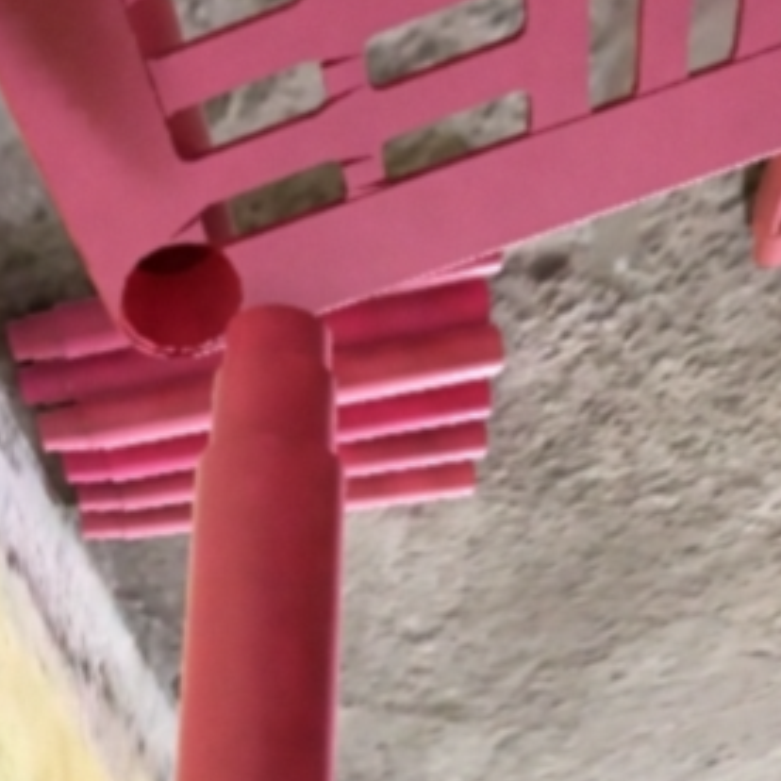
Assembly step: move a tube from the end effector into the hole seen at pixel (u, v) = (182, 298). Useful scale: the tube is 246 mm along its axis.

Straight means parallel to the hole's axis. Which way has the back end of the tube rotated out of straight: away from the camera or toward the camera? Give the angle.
Away from the camera, 16°
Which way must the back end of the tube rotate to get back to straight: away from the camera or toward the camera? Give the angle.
Toward the camera, 16°
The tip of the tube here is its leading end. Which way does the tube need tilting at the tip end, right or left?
Left
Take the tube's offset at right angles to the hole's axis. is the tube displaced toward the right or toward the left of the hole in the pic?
toward the right
